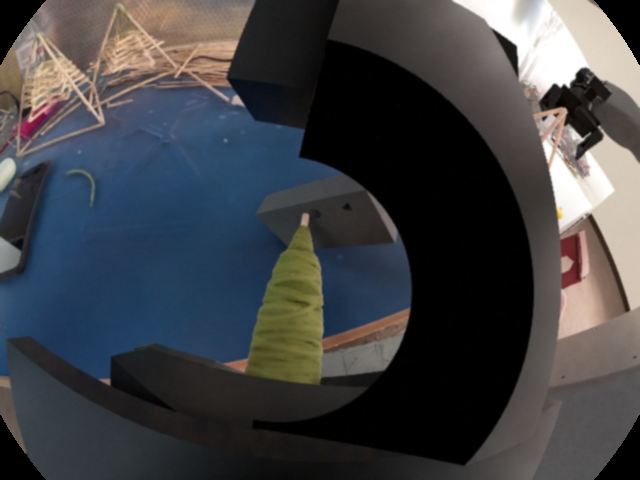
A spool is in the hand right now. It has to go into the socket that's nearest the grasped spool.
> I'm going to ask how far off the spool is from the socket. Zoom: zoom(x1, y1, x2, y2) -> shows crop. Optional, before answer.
zoom(250, 180, 350, 280)
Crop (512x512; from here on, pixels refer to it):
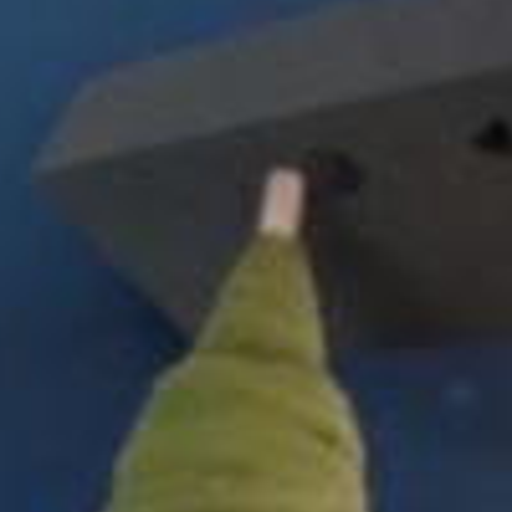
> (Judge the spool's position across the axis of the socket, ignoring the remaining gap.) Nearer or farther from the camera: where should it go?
nearer
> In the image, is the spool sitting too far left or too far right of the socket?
Left
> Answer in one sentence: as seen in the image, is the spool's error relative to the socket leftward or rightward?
Its error is leftward.
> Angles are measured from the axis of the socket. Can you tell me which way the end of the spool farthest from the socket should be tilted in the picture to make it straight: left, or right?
Left
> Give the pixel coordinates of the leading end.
(286, 177)
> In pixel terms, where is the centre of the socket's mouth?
(330, 171)
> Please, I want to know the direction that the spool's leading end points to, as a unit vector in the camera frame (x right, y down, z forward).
[0.09, -0.85, 0.51]
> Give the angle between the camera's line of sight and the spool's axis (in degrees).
54°
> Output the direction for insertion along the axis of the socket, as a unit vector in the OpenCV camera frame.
[0.31, -0.80, 0.52]
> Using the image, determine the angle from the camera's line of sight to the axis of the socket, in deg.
53°
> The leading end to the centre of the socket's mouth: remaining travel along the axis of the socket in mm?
1.1 mm
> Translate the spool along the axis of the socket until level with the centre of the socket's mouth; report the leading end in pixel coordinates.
(289, 171)
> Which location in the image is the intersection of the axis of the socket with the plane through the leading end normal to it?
(328, 177)
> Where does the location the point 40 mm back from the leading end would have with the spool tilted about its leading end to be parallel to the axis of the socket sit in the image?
(162, 455)
